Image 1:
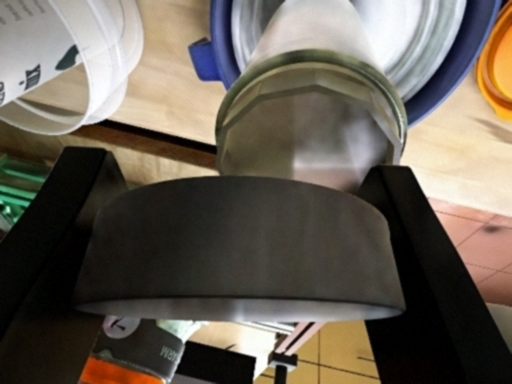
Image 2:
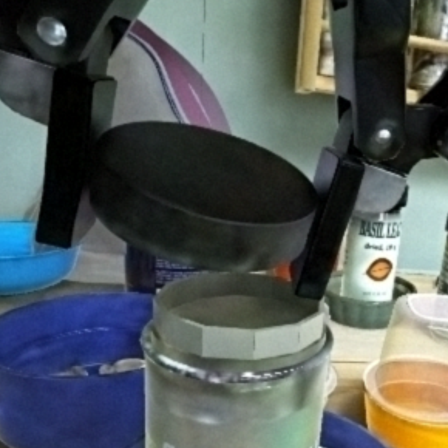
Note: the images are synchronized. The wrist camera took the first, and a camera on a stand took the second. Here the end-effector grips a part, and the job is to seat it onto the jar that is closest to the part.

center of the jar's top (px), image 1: [302, 174]
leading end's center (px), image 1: [244, 244]
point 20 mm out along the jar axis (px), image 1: [297, 241]
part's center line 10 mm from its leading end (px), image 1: [242, 300]
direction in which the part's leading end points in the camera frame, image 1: [0.01, -0.88, 0.47]
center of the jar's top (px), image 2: [244, 297]
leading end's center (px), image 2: [206, 212]
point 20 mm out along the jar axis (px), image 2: [248, 223]
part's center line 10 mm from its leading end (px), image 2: [215, 176]
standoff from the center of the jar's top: 22.2 mm
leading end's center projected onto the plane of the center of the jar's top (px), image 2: [204, 297]
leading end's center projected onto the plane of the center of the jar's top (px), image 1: [262, 169]

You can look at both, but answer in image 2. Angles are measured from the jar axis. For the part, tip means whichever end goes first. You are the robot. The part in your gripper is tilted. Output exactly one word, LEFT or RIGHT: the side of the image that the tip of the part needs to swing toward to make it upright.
RIGHT

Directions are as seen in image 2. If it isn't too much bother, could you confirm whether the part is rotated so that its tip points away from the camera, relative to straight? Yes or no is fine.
Yes

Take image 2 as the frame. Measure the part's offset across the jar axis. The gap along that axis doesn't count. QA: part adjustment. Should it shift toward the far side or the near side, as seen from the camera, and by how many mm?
Far side, 0.9 mm

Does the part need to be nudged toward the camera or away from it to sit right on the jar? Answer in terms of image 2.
Away from it

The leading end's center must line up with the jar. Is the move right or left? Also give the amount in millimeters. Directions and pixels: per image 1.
right, 9.9 mm

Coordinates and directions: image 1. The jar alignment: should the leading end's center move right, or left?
right
